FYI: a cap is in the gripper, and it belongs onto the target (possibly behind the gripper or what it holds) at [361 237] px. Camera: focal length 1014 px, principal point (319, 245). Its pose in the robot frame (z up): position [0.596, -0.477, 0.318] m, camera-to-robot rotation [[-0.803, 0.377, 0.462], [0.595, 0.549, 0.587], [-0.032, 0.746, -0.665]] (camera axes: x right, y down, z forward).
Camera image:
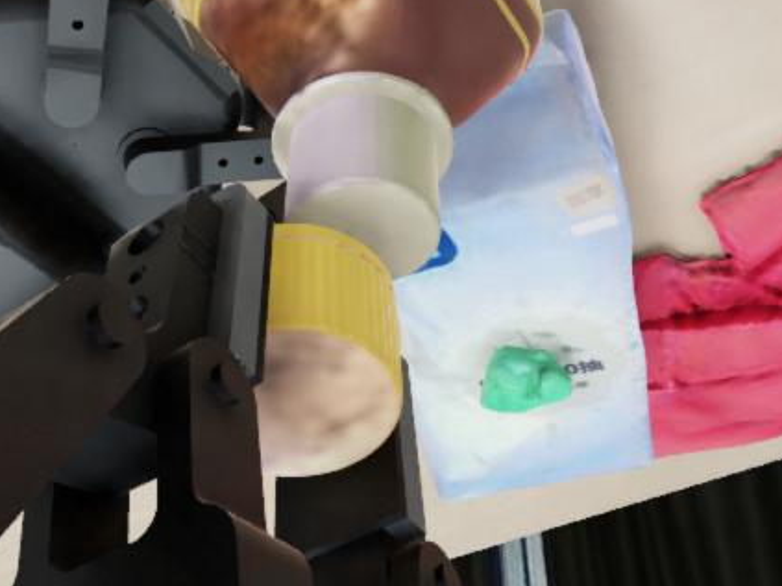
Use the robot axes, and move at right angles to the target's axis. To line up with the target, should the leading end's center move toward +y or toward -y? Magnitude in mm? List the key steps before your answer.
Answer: Move to the right ≈ 10.5 mm, along [-0.79, 0.61, 0.00]
Move away from the viewer ≈ -3.9 mm, along [0.61, 0.79, 0.00]
y: 10.5 × 0.61 + -3.9 × 0.79 = 3.3 mm
Answer: +y, 3.3 mm
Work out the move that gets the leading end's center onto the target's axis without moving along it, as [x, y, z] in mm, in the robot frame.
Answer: [-10.7, 3.3, 0.0]
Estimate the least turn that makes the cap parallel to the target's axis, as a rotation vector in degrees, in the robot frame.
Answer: [-7, 7, 0]
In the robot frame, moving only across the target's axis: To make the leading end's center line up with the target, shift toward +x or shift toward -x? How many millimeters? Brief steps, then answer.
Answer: Move to the right ≈ 10.5 mm, along [-0.79, 0.61, 0.00]
Move away from the viewer ≈ -3.9 mm, along [0.61, 0.79, 0.00]
x: 10.5 × -0.79 + -3.9 × 0.61 = -10.7 mm
Answer: -x, 10.7 mm
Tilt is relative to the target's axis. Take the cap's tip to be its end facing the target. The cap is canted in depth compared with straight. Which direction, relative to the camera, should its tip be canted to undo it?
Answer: Toward the camera
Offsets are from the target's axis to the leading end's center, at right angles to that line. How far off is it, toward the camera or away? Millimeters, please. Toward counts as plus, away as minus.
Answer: -3.9 mm
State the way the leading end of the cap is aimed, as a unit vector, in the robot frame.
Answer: [0.13, 0.12, -0.98]
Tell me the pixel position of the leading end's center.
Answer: (293, 303)
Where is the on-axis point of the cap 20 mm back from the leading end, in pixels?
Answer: (291, 397)
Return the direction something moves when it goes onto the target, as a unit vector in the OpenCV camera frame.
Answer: [0.03, -0.75, 0.67]
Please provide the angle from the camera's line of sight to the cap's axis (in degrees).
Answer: 42°
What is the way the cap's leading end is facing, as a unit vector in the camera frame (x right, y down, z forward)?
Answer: [0.00, -0.62, 0.78]
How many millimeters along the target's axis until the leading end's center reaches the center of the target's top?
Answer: 10.9 mm
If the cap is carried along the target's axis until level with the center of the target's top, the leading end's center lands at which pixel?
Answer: (297, 251)
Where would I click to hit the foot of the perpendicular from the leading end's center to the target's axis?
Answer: (361, 290)
